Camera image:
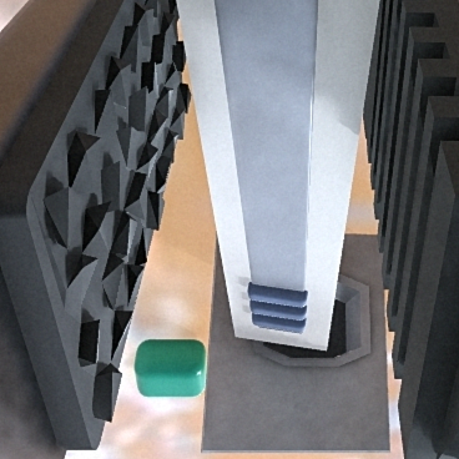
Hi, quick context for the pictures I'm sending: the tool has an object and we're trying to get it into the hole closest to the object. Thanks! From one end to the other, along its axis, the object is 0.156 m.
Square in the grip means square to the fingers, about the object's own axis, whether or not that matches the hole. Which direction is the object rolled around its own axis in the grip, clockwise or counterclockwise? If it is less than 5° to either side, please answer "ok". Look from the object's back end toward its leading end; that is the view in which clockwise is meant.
clockwise

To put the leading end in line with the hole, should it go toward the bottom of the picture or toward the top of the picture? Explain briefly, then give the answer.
Leading end at (284, 319), hole at (312, 317)
Gap along the axis ≈ 4.0 mm
Pushed straight in, it lands at (283, 321)
Its miss has a component of 3.4 px toward the bottom of the picture
Scale that way ≈ 4.93 px/mm
Offset = 3.4 / 4.93 = 0.7 mm
Final answer: up

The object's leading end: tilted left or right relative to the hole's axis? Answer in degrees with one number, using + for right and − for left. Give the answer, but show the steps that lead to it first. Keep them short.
Leading end at (284, 319)
50 mm back along its center line: (282, 215)
If it were straight, that would be at (304, 285)
The difference has a component of 23.1 px left
At about 6.81 px/mm, that's 23.1 / 6.81 = 3.4 mm
Its back end leans asin(3.4 / 50) = 4° that way, so its leading end points right
Final answer: 4

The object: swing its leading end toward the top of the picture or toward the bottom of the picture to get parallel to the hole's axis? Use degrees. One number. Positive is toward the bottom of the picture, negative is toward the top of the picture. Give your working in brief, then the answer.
Leading end at (284, 319)
50 mm back along its center line: (282, 215)
If it were straight, that would be at (304, 285)
The difference has a component of 71.3 px toward the top of the picture
At about 6.94 px/mm, that's 71.3 / 6.94 = 10.3 mm
Its back end leans asin(10.3 / 50) = 12° that way, so its leading end points toward the bottom of the picture
Final answer: -12
